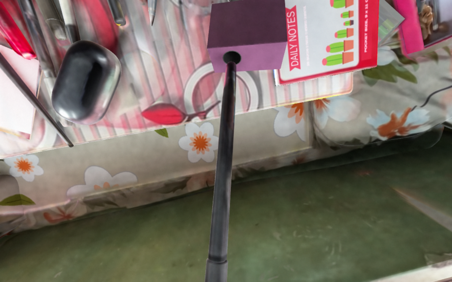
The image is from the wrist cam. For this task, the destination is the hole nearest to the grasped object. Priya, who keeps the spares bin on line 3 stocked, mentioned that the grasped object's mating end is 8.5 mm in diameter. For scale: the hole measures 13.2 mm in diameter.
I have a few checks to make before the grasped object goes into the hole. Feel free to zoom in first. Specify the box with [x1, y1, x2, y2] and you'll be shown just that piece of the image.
[180, 10, 280, 110]
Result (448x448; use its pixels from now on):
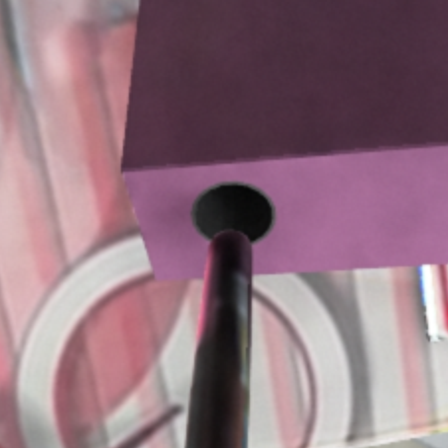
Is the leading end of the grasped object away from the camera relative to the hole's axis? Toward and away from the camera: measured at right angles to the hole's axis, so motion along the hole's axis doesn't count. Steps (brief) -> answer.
Leading end at (231, 243), hole at (233, 216)
Gap along the axis ≈ 8.3 mm
Pushed straight in, it lands at (233, 202)
Its miss has a component of 14.2 px toward the camera
Scale that way ≈ 4.69 px/mm
Offset = 14.2 / 4.69 = 3.0 mm
So: no
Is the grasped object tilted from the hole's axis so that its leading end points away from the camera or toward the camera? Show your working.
Leading end at (231, 243)
30 mm back along its center line: (219, 400)
If it were straight, that would be at (222, 405)
The difference has a component of 5.5 px toward the camera
At about 3.5 px/mm, that's 5.5 / 3.5 = 1.6 mm
Its tail end leans asin(1.6 / 30) = 3° that way, so its leading end points away from the camera
So: away
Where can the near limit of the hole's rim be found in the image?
(235, 184)
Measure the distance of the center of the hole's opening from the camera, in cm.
13.6 cm
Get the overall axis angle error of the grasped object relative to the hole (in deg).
3 deg
